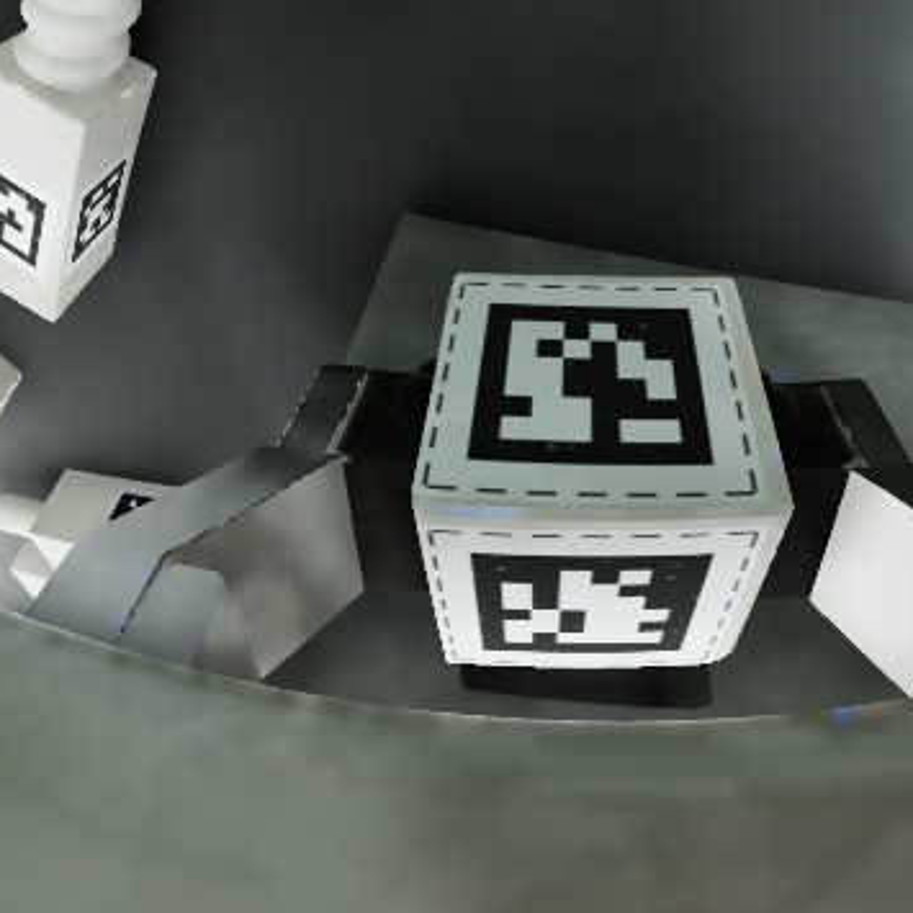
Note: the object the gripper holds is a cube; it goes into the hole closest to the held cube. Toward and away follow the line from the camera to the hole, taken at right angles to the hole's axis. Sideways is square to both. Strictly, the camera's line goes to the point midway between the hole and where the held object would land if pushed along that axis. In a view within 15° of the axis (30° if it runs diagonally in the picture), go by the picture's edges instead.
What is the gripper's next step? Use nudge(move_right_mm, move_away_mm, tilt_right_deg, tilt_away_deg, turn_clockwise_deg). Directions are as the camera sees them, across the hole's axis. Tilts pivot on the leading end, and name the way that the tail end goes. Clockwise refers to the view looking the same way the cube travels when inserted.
nudge(2.8, 4.5, 9, 6, 2)
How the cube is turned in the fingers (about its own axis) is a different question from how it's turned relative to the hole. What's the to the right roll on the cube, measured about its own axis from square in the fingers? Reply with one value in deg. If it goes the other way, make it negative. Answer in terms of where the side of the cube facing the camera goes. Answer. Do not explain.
1
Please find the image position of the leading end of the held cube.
[585, 552]
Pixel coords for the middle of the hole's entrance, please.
[590, 597]
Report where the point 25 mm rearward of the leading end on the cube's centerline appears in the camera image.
[598, 411]
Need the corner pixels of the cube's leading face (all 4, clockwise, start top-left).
[466, 450], [699, 452], [729, 665], [441, 665]
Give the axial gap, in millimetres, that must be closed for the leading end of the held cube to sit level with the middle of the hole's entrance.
15.2 mm
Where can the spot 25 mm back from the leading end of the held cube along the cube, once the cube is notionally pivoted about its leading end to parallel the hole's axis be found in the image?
[645, 406]
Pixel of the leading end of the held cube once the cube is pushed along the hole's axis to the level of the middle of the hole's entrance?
[558, 614]
